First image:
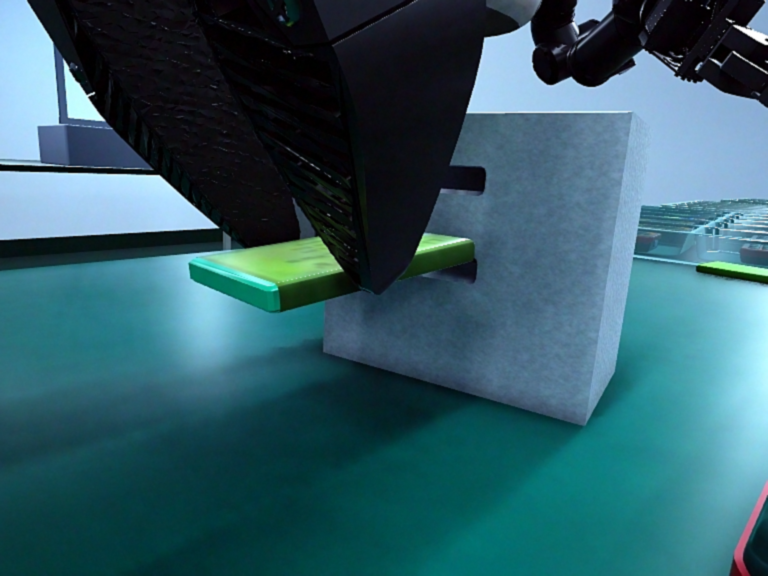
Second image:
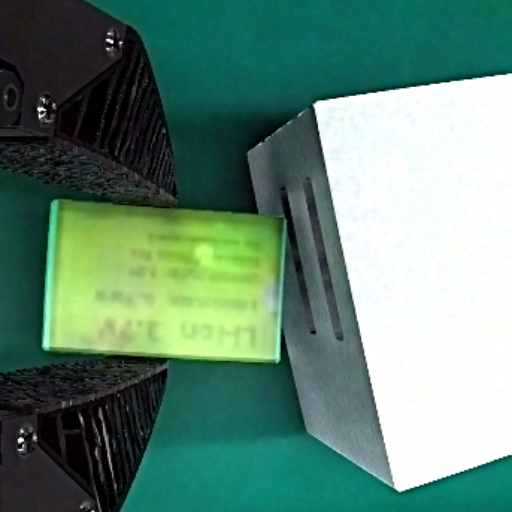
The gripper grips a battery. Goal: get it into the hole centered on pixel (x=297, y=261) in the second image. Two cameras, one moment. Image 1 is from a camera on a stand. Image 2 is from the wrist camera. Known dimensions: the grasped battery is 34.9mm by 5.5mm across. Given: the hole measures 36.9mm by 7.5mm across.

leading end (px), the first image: (423, 241)
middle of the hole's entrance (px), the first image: (415, 262)
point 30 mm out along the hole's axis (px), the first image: (354, 277)
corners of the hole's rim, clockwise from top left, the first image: (361, 241), (478, 257), (475, 285), (360, 265)
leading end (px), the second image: (282, 290)
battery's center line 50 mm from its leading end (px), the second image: (71, 276)
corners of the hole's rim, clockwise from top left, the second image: (279, 188), (285, 186), (316, 335), (309, 333)
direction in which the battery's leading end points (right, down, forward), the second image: [0.94, 0.07, 0.33]
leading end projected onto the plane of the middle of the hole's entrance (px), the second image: (309, 284)
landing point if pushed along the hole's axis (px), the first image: (435, 239)

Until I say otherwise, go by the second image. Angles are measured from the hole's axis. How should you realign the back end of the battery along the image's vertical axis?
Tilt it down

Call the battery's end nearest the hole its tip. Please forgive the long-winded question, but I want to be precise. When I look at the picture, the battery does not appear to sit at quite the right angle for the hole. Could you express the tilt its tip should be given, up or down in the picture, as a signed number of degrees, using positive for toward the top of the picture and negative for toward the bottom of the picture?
+16°

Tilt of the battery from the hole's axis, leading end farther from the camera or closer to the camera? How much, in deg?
closer, 5 degrees

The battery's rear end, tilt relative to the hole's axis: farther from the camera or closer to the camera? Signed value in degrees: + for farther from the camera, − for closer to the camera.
5

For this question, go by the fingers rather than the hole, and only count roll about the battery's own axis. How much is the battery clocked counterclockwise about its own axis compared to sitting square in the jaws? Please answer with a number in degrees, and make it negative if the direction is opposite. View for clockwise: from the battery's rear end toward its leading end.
1

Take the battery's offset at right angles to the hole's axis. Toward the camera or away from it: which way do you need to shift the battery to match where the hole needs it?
Away

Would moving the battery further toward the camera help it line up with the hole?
No
